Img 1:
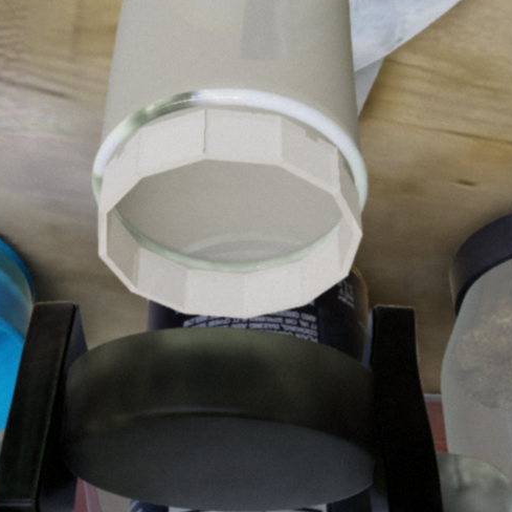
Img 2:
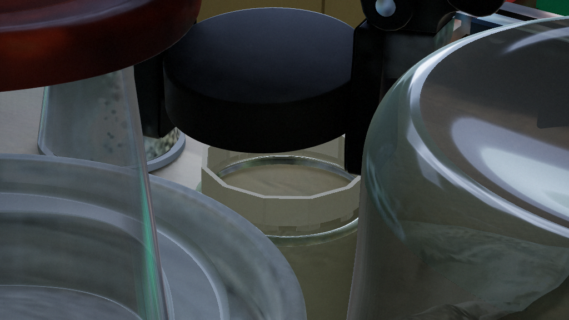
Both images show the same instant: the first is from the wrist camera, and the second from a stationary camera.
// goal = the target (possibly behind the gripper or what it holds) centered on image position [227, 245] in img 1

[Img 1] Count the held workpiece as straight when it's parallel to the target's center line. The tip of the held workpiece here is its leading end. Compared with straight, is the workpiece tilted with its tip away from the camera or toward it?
It's tilted with its tip toward the camera.
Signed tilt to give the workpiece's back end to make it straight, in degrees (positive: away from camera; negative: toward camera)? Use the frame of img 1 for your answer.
-7°
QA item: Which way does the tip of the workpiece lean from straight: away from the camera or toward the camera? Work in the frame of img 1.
The tip leans 7° toward the camera.
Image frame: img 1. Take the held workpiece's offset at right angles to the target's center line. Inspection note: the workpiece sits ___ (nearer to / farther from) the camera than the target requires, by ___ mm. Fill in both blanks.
Farther from, 11 mm
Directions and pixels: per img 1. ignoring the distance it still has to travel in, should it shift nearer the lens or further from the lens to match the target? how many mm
nearer the lens, 11 mm
